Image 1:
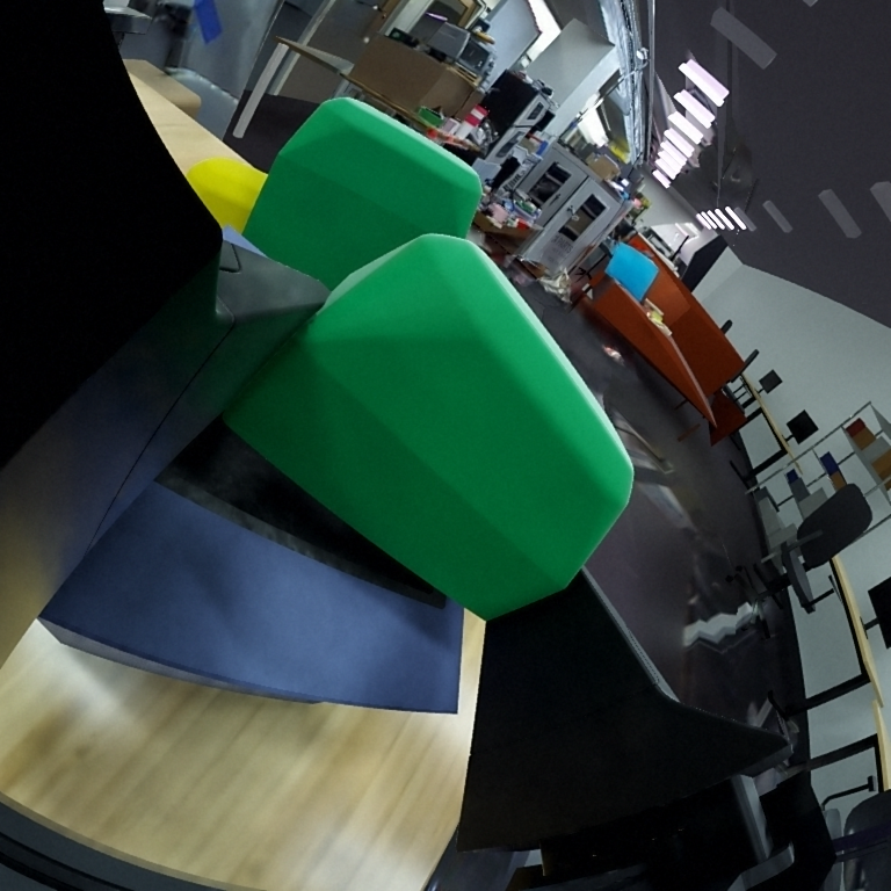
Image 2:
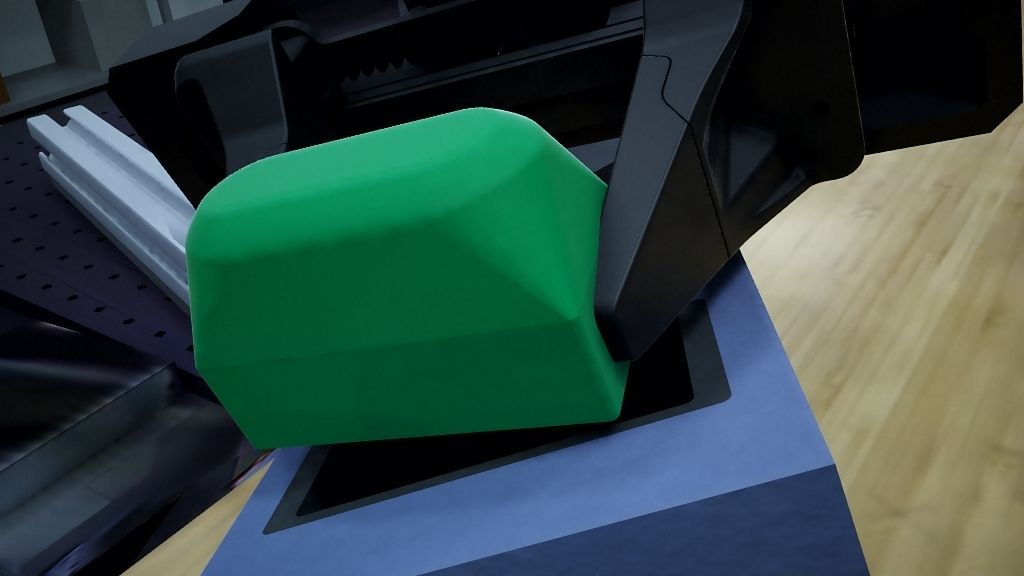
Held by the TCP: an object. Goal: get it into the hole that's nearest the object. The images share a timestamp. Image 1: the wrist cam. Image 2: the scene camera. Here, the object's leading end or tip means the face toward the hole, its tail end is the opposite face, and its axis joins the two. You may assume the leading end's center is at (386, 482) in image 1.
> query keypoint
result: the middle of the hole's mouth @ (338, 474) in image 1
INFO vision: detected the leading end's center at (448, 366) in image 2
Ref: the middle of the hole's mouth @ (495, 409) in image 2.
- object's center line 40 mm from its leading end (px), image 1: (565, 364)
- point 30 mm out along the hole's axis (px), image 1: (459, 426)
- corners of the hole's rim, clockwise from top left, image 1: (236, 323), (442, 475), (432, 595), (164, 469)
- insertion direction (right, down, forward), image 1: [-0.79, 0.30, 0.53]
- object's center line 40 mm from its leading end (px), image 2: (340, 161)
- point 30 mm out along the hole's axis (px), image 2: (423, 248)
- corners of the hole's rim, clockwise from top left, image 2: (348, 415), (677, 311), (695, 401), (293, 518)
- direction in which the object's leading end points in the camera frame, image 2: [0.35, 0.78, 0.52]
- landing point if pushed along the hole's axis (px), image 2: (469, 412)
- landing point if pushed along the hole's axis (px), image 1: (355, 492)
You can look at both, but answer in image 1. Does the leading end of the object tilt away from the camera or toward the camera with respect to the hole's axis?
toward
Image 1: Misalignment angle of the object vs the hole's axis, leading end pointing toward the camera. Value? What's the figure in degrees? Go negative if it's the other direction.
8
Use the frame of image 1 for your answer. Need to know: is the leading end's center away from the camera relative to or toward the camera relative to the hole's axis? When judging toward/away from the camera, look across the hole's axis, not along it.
away
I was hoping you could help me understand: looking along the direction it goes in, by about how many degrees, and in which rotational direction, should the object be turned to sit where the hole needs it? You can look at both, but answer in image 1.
14° counterclockwise
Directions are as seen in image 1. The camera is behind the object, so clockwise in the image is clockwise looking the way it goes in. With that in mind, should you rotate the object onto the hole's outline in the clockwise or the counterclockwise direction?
Rotate it in the counterclockwise direction.
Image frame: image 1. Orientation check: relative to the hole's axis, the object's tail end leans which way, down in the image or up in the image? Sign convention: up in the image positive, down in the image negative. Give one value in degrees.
12
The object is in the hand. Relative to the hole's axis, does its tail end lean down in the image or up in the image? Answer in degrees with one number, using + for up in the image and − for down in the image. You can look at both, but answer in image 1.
12
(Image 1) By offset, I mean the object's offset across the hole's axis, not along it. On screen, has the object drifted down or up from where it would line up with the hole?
Down
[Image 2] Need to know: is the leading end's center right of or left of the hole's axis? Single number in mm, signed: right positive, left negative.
-4.3
